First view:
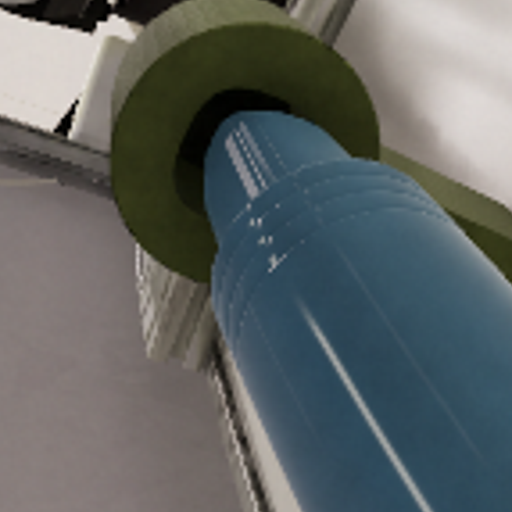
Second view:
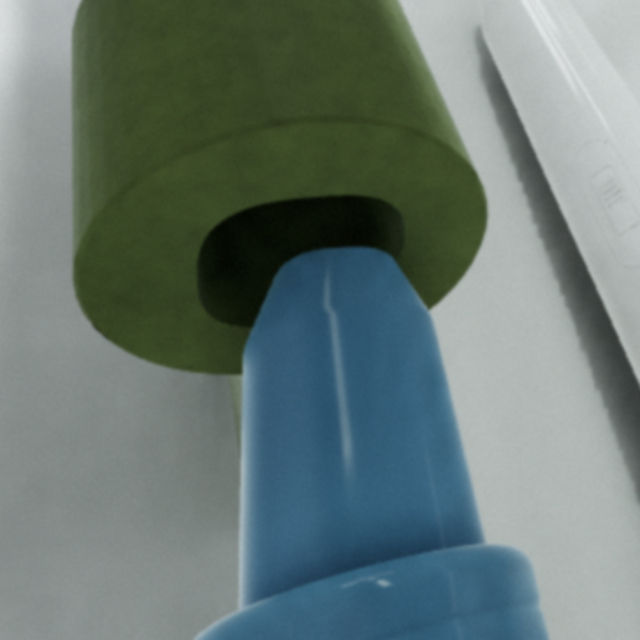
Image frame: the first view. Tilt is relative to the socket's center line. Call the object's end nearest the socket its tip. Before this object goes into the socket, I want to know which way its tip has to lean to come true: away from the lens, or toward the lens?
Away from the lens
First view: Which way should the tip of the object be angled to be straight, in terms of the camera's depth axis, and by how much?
Away from the camera, 10.7°
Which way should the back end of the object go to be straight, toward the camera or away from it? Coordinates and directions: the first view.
Toward the camera, by 10.7°.
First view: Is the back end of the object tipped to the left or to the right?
right
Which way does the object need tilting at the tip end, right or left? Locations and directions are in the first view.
Right
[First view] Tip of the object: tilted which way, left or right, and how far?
2.3° to the left
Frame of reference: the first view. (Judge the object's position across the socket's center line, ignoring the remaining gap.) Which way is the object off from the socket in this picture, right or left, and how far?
Right, 1.9 mm
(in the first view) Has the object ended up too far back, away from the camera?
No
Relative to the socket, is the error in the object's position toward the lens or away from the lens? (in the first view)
Toward the lens
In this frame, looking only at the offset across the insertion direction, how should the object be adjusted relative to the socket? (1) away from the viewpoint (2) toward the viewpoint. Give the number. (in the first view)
1
